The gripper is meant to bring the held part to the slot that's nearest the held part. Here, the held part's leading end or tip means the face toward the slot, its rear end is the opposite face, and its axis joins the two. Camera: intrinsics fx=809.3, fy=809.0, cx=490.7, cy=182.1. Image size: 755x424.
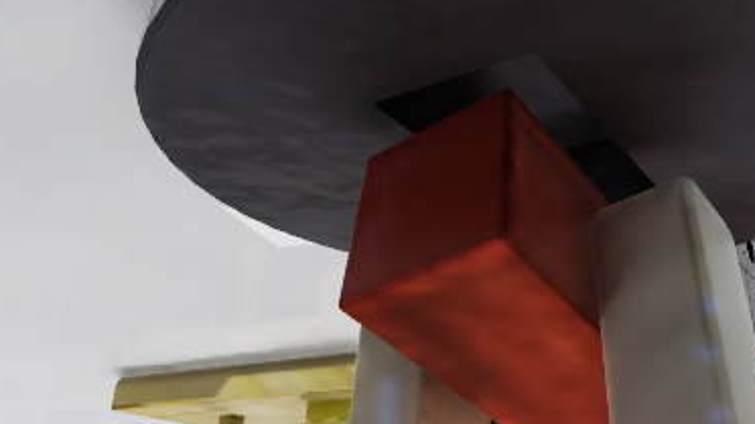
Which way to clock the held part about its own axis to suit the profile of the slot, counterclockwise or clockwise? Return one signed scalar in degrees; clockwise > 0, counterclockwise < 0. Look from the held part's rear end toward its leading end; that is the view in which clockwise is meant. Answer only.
5

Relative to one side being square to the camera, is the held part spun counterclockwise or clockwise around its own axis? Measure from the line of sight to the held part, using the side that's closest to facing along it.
counterclockwise

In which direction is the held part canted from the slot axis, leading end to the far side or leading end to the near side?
far side

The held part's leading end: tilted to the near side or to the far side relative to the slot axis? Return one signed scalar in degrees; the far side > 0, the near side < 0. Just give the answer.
18
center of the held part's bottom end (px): [537, 229]
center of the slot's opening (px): [537, 157]
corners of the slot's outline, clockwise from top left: [370, 102], [533, 52], [669, 199], [540, 225]
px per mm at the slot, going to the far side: 2.5
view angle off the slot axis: 63°
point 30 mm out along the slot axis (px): [541, 317]
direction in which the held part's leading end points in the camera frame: [0.04, -0.73, 0.68]
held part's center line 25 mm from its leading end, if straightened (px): [540, 372]
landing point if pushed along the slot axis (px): [535, 157]
